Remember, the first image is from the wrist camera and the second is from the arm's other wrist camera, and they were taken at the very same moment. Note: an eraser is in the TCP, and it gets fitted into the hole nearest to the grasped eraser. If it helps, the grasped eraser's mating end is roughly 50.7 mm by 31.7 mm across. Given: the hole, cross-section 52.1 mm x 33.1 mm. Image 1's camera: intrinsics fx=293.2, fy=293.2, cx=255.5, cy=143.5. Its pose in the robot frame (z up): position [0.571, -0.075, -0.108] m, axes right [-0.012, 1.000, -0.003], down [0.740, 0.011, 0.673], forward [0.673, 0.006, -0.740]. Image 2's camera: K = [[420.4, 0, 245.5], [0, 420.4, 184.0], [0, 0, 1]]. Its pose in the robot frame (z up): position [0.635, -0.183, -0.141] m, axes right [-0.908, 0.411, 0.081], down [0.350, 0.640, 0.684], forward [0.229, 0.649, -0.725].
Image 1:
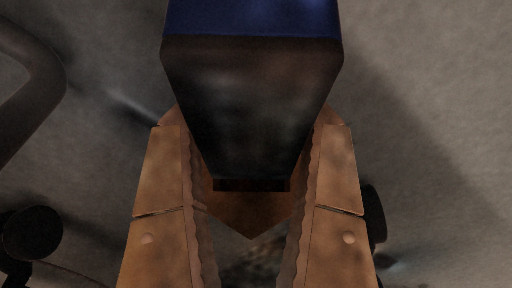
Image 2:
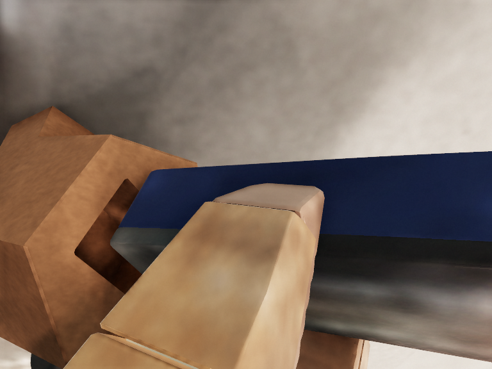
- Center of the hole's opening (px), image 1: (251, 167)
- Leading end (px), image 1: (251, 156)
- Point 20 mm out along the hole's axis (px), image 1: (251, 160)
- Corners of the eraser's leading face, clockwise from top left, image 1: (216, 134), (286, 135), (288, 180), (213, 179)
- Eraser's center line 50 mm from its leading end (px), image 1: (251, 122)
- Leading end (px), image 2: (164, 243)
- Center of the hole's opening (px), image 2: (143, 252)
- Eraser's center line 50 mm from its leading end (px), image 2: (281, 251)
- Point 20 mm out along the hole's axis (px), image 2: (180, 260)
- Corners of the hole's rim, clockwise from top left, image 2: (126, 176), (195, 252), (158, 320), (72, 252)
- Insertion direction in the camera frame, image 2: [-0.82, -0.05, 0.57]
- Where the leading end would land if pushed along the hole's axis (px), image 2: (149, 240)
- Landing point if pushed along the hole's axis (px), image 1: (251, 159)
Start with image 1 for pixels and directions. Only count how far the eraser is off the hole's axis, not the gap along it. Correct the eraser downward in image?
Yes
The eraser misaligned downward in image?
No
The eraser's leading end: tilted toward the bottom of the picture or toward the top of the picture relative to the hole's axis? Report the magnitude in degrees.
Down, 6°
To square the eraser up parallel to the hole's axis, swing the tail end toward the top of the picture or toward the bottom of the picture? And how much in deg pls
Down, 6°
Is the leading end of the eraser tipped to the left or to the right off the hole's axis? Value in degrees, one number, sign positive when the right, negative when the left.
-1
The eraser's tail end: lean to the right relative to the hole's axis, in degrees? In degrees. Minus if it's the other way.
1
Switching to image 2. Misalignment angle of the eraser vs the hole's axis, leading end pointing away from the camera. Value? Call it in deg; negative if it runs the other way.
-3
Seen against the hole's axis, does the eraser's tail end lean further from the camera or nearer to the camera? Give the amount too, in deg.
Further, 3°
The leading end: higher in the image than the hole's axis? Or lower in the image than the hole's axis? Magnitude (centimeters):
Higher, 0.50 cm
